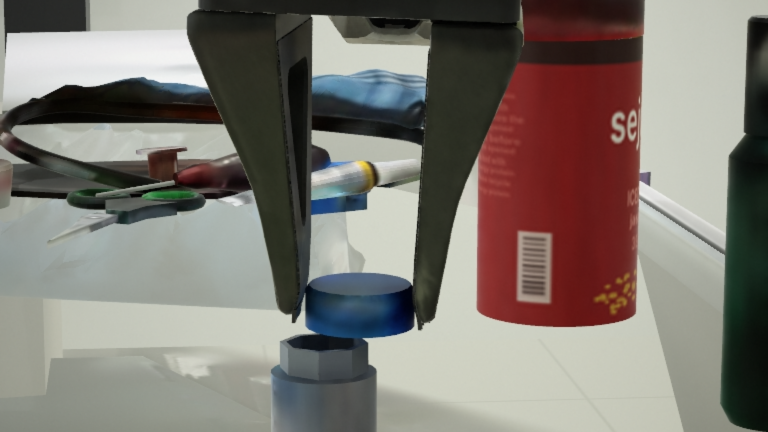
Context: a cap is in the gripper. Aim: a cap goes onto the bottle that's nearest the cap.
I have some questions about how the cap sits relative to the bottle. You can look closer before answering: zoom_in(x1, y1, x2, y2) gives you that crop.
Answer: zoom_in(210, 192, 450, 432)
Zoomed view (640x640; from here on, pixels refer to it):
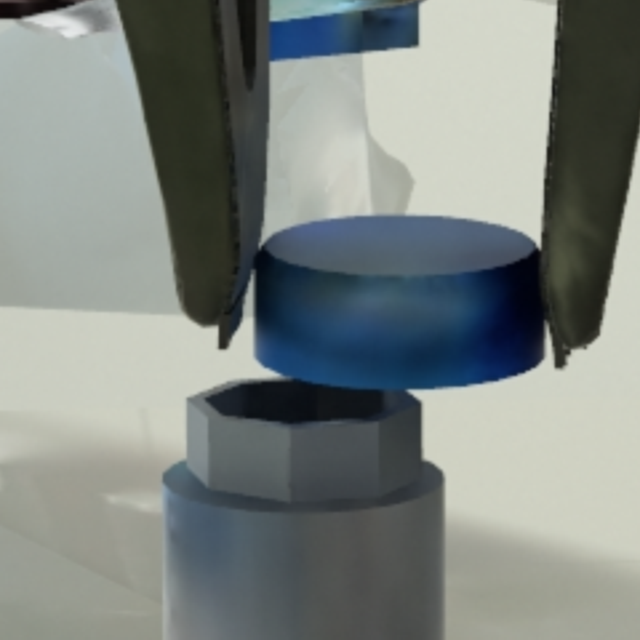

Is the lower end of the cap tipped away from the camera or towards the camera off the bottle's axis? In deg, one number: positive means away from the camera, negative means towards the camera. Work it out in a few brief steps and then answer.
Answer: If it were straight, the cap would be seen about 77° from end-on
It's seen about 76° from end-on
Its upper end leans 77 - 76 = 1° towards the camera, so its lower end points away from the camera
=> 1

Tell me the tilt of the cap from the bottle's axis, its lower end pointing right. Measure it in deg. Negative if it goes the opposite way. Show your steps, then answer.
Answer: Lower end at [399, 352]
10 mm back along its center line: [399, 242]
If it were straight, that would be at [399, 242]
The difference has a component of 0.3 px right
At about 11.31 px/mm, that's 0.3 / 11.31 = 0.0 mm
Its upper end leans asin(0.0 / 10) = 0° that way
=> 0

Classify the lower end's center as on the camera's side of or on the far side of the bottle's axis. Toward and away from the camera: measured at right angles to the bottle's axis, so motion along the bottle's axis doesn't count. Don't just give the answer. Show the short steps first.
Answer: Lower end at [399, 352], bottle at [303, 399]
Gap along the axis ≈ 3.1 mm
Pushed straight on, it lands at [399, 386]
Its miss has a component of 12.4 px away from the camera
Scale that way ≈ 2.64 px/mm
Offset = 12.4 / 2.64 = 4.7 mm
=> Far side

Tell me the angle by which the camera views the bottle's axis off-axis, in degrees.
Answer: 76°

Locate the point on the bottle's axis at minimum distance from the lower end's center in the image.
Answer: [303, 365]
